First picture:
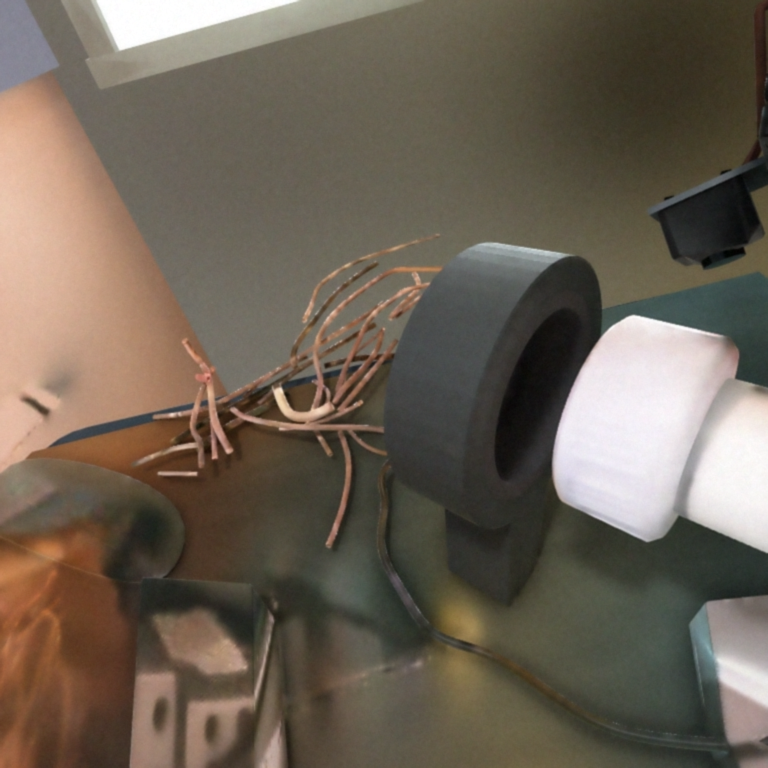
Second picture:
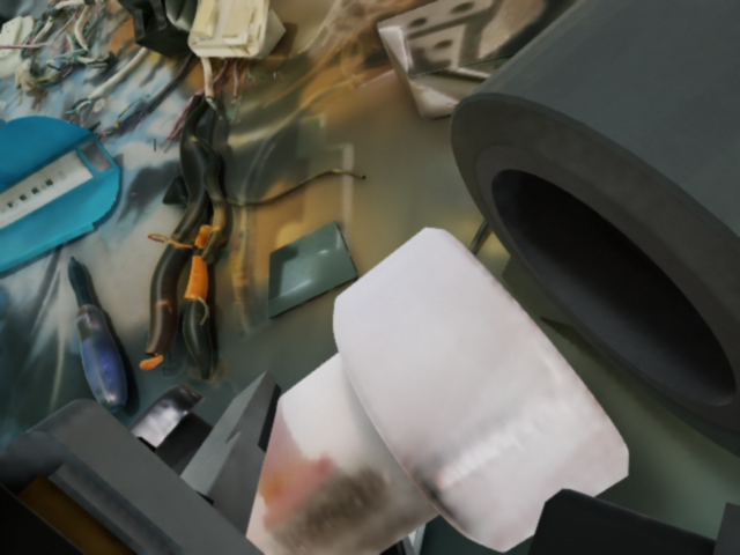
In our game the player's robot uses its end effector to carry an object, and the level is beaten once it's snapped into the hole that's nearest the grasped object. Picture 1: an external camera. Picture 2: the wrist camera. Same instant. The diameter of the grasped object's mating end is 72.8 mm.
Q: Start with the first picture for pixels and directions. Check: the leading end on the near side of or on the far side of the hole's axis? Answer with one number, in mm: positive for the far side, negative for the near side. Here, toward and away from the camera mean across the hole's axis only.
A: -2

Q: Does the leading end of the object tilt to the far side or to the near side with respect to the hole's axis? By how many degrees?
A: Far side, 1°

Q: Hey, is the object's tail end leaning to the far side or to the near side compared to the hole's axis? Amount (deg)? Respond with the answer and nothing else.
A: Near side, 1°

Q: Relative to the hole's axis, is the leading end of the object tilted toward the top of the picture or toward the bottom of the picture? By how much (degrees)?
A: Up, 1°

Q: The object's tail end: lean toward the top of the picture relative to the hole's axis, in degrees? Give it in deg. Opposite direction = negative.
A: -1
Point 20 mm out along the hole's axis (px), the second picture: (523, 329)
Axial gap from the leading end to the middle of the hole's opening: 21 mm
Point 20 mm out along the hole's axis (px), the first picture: (592, 415)

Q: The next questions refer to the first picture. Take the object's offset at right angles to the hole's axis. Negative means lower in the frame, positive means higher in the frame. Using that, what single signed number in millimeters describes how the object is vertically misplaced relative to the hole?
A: +3 mm
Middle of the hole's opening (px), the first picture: (543, 398)
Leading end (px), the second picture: (520, 331)
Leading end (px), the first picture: (596, 409)
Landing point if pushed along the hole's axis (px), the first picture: (543, 392)
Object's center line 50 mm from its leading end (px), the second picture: (370, 438)
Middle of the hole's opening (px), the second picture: (586, 282)
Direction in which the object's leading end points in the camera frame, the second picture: [0.78, -0.61, -0.13]
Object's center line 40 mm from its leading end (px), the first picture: (715, 450)
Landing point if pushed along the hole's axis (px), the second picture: (589, 279)
